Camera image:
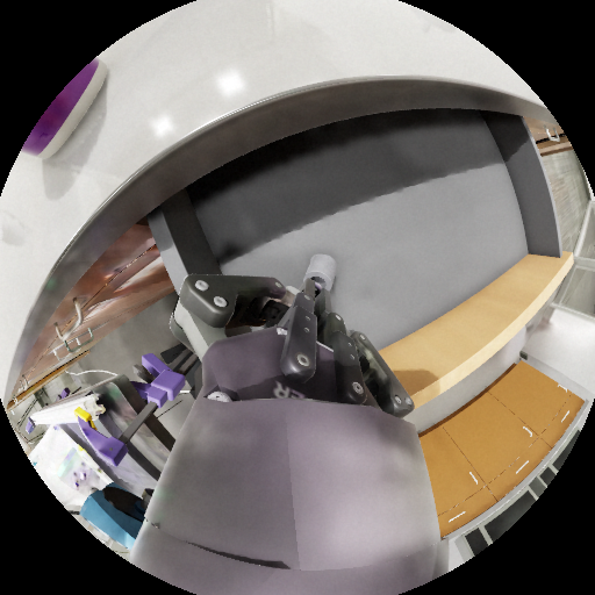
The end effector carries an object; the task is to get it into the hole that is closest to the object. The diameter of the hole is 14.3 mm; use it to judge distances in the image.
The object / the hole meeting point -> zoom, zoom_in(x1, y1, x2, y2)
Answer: zoom_in(260, 230, 380, 350)
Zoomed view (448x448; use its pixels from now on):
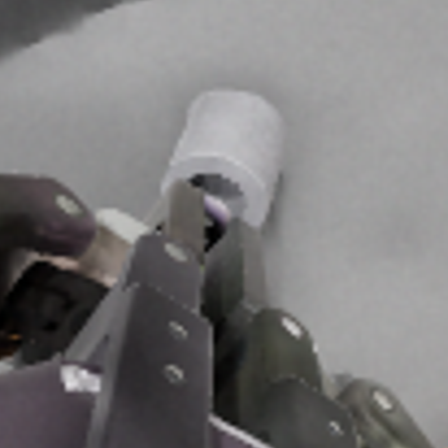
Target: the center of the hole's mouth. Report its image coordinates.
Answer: (213, 199)
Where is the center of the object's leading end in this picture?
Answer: (205, 211)
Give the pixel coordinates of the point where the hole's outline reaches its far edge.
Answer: (204, 222)
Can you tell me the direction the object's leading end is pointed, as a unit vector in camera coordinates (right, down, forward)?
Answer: [0.31, -0.72, 0.62]
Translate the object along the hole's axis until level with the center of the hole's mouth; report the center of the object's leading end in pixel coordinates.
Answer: (208, 203)
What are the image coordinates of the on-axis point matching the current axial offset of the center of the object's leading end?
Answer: (211, 206)
